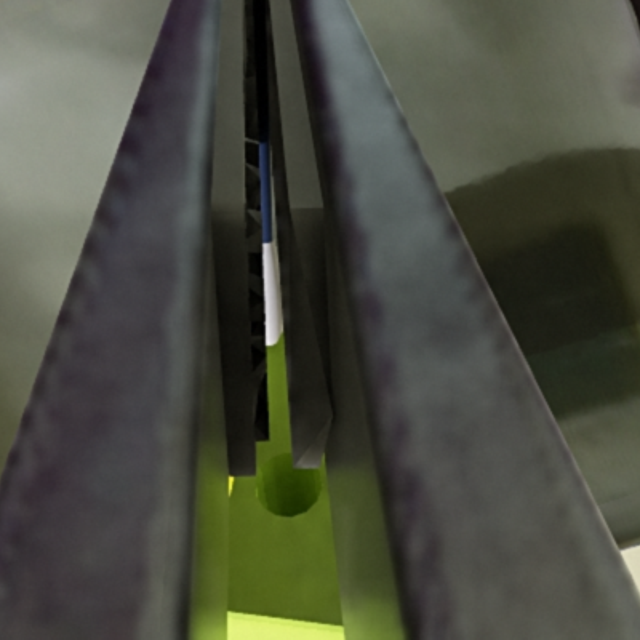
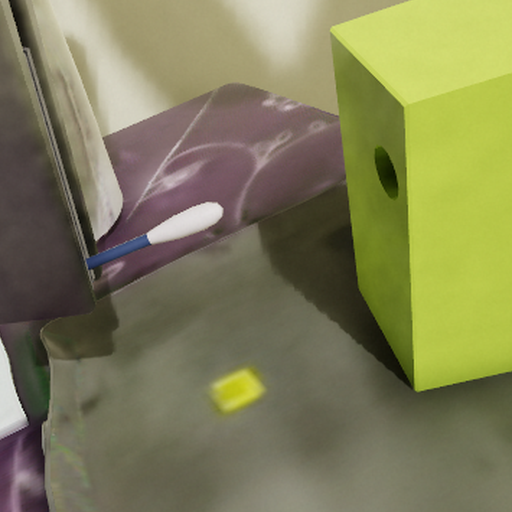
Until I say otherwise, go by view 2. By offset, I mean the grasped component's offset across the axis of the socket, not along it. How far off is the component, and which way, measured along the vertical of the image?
1.9 mm toward the top
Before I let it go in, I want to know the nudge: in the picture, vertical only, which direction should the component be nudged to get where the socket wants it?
Down
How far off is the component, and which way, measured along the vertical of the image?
1.9 mm toward the top
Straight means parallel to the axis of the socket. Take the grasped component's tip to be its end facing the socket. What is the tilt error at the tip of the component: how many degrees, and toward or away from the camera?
9° toward the camera
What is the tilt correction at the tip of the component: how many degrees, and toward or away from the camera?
9° away from the camera
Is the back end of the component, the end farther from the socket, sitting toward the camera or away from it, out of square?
Away from it
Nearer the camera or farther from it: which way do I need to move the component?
Farther from it.
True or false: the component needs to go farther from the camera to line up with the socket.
True
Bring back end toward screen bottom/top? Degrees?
Toward screen top, 7°
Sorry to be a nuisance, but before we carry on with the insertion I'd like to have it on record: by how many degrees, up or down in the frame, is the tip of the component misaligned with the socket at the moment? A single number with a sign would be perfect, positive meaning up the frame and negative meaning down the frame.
+7°
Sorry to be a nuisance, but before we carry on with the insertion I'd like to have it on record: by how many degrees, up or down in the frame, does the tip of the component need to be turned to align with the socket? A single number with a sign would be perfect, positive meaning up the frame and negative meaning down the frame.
-7°
